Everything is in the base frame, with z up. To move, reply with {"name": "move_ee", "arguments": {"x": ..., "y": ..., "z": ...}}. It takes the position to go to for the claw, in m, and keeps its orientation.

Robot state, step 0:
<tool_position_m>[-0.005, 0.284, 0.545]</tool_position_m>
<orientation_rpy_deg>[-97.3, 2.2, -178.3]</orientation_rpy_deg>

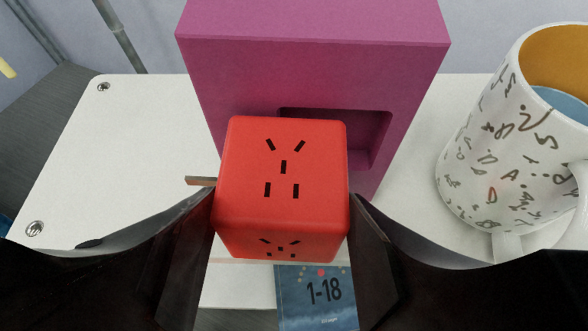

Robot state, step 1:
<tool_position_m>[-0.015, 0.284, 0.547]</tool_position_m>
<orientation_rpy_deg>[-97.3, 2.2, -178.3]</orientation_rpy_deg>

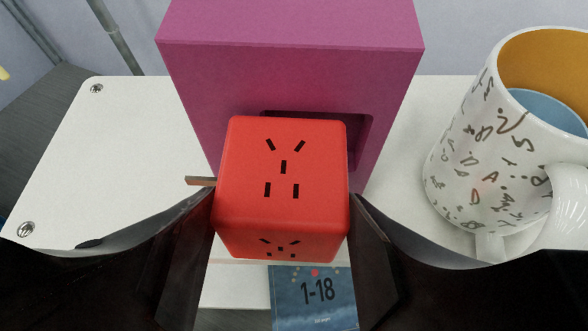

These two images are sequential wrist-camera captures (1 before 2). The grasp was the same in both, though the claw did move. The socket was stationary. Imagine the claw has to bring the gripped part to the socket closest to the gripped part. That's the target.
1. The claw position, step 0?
[-0.005, 0.284, 0.545]
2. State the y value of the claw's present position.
0.284
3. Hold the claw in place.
{"name": "move_ee", "arguments": {"x": -0.015, "y": 0.284, "z": 0.547}}
